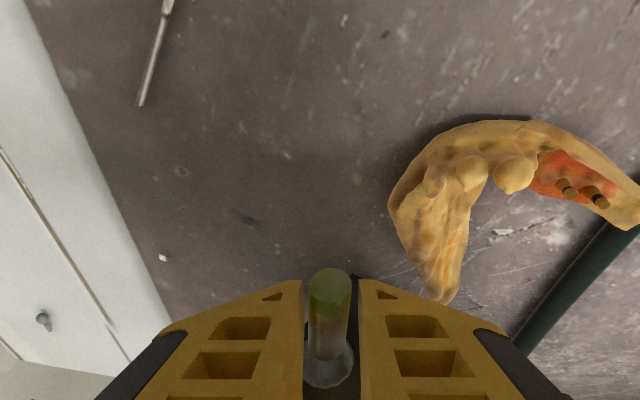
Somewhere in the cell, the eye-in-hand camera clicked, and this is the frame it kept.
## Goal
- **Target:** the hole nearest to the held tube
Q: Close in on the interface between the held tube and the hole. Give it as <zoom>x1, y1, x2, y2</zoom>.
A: <zoom>230, 220, 410, 400</zoom>
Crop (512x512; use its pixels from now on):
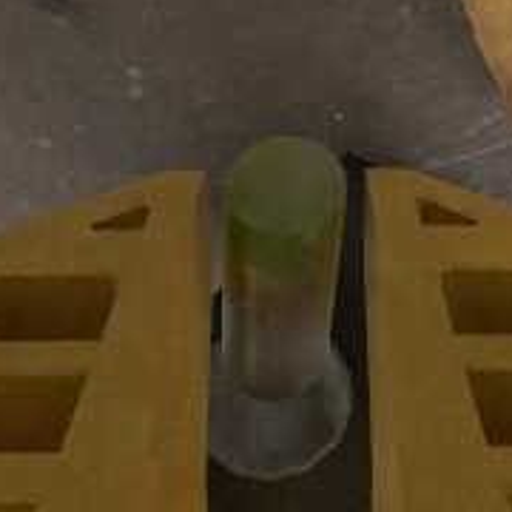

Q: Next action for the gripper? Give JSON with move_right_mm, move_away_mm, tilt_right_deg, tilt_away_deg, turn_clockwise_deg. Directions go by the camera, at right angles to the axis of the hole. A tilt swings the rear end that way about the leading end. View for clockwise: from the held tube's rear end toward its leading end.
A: {"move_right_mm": -0.2, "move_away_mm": -3.3, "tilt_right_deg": 0, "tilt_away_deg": 0, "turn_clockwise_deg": 0}

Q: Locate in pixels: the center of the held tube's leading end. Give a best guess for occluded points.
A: (274,349)

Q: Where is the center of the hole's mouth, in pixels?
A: (271,392)

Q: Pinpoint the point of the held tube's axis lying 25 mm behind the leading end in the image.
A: (282,194)

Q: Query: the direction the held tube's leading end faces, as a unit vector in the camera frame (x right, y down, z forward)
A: [-0.02, 0.82, 0.58]

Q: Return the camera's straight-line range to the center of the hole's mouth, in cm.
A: 11.4 cm

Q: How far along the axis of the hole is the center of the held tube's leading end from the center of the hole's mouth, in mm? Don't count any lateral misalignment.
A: 2.8 mm

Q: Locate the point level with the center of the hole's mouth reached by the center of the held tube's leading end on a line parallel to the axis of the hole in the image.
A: (274,363)

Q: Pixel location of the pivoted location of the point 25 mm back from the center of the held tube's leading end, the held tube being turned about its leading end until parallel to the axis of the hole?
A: (280,194)
